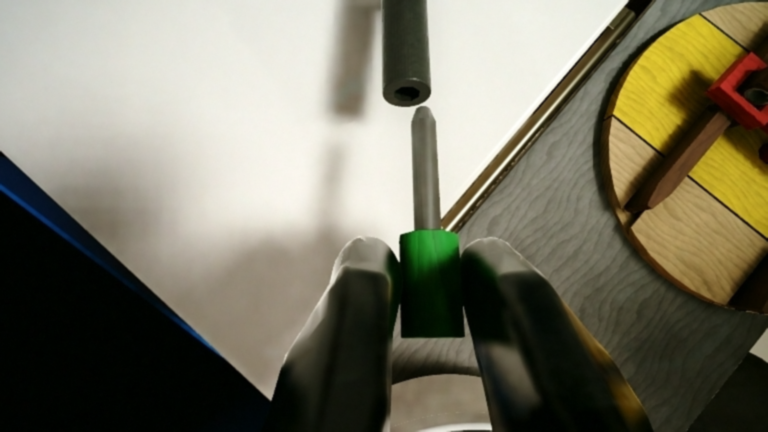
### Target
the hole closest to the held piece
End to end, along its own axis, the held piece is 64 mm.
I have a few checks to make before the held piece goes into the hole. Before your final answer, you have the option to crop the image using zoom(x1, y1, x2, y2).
zoom(280, 0, 520, 240)
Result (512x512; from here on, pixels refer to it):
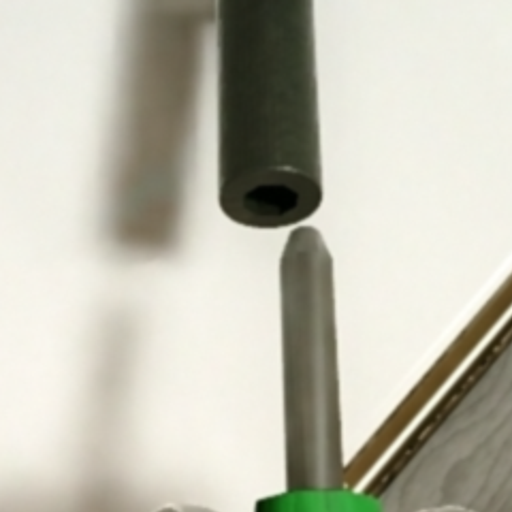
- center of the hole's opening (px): x=270, y=200
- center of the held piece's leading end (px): x=304, y=232
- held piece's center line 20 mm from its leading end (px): x=309, y=367
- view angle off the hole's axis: 57.2°
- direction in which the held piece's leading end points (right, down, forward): [-0.01, -0.95, 0.30]
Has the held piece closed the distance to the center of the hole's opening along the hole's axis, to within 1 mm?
no
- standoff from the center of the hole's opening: 10.4 mm
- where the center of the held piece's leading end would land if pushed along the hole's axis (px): x=301, y=166
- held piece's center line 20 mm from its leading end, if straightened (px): x=310, y=368
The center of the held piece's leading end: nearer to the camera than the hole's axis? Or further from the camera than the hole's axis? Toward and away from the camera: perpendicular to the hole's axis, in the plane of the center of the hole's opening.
nearer
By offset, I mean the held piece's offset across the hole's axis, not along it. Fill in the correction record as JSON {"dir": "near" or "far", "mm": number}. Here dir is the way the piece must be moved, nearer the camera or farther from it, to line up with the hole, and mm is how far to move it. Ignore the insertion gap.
{"dir": "far", "mm": 7.9}
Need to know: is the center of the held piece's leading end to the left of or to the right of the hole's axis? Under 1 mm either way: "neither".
right
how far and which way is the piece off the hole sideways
4.6 mm right
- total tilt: 1.4°
